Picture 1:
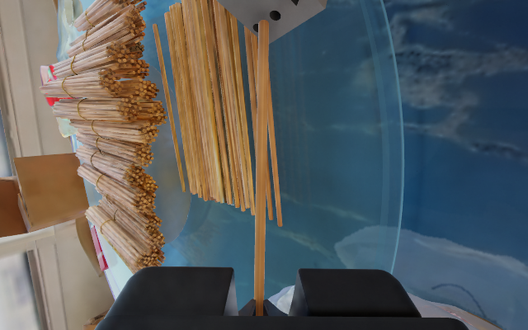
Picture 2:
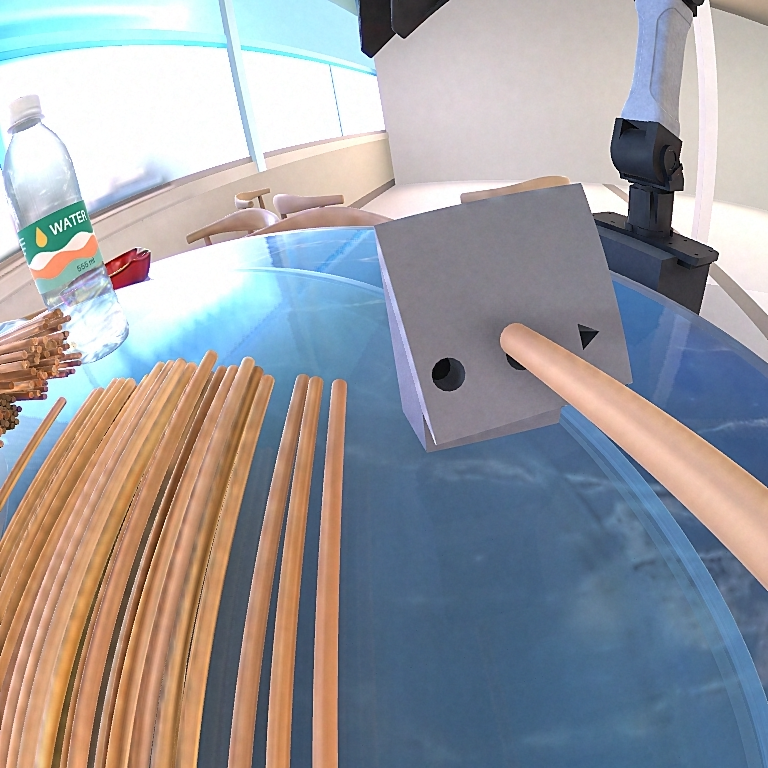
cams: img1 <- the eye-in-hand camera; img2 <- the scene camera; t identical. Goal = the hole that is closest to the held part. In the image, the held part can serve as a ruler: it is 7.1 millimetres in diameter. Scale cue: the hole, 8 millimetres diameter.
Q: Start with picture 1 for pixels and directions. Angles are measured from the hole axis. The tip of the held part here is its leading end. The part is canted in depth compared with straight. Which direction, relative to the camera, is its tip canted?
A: Toward the camera
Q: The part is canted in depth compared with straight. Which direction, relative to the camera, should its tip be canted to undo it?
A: Away from the camera
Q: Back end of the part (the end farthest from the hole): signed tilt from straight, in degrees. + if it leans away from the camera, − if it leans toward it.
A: 6°
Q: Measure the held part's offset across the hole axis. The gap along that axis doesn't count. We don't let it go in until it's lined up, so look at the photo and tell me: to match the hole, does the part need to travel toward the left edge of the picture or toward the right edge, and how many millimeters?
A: Toward the right edge, 6 mm
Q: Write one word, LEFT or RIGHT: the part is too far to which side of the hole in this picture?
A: LEFT
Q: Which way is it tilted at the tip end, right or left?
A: left
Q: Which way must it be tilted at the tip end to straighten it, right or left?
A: right
